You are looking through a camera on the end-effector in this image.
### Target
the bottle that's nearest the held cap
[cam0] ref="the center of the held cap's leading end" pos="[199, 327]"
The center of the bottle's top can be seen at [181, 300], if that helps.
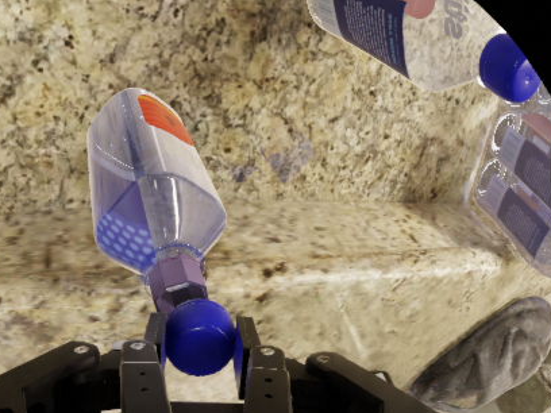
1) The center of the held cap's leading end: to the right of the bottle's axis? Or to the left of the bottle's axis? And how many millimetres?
right, 4.6 mm

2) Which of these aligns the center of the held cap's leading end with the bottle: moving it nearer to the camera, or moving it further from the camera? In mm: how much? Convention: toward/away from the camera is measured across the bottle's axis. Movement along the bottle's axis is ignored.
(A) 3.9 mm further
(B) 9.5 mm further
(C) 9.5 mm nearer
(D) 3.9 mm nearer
C

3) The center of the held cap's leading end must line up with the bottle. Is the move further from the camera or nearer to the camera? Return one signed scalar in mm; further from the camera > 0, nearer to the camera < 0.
-9.5

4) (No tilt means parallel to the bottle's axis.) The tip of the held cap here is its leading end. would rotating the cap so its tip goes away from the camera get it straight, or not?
no

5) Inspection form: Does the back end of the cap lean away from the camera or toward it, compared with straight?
The back end leans 24° toward the camera.

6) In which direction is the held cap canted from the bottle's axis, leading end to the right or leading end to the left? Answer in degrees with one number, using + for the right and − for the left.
9

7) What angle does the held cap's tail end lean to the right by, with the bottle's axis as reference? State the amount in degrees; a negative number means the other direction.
-9
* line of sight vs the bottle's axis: 51°
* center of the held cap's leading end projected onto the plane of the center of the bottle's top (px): [194, 310]
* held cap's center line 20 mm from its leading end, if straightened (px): [210, 363]
